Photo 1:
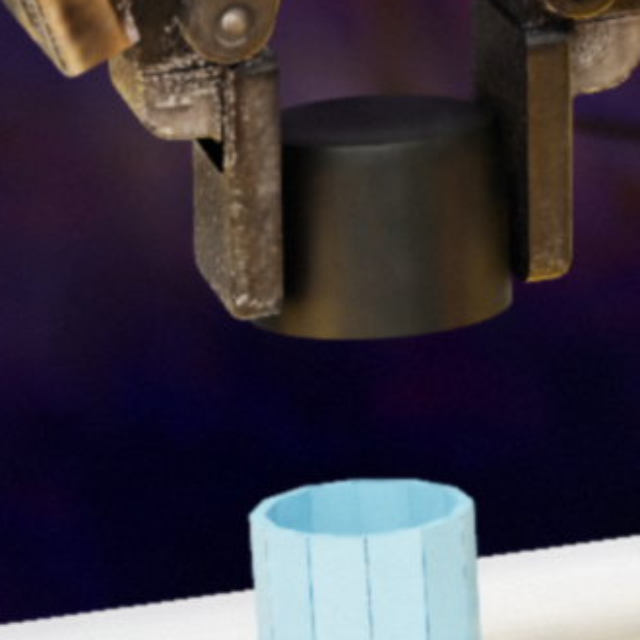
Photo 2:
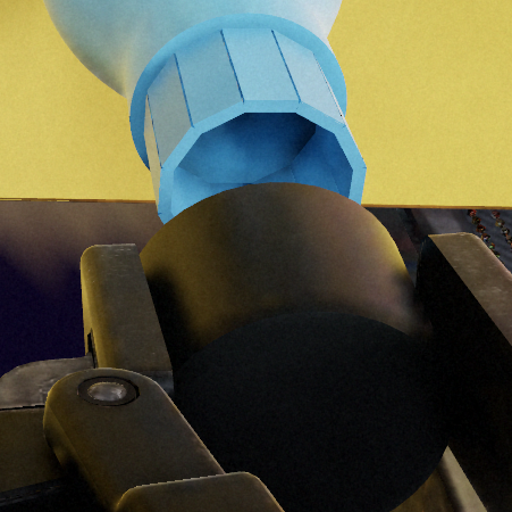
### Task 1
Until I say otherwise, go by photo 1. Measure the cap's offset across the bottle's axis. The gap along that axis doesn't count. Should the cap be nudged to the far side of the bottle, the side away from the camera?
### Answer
No
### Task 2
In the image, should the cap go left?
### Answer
Yes
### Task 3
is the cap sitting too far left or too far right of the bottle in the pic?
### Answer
too far right
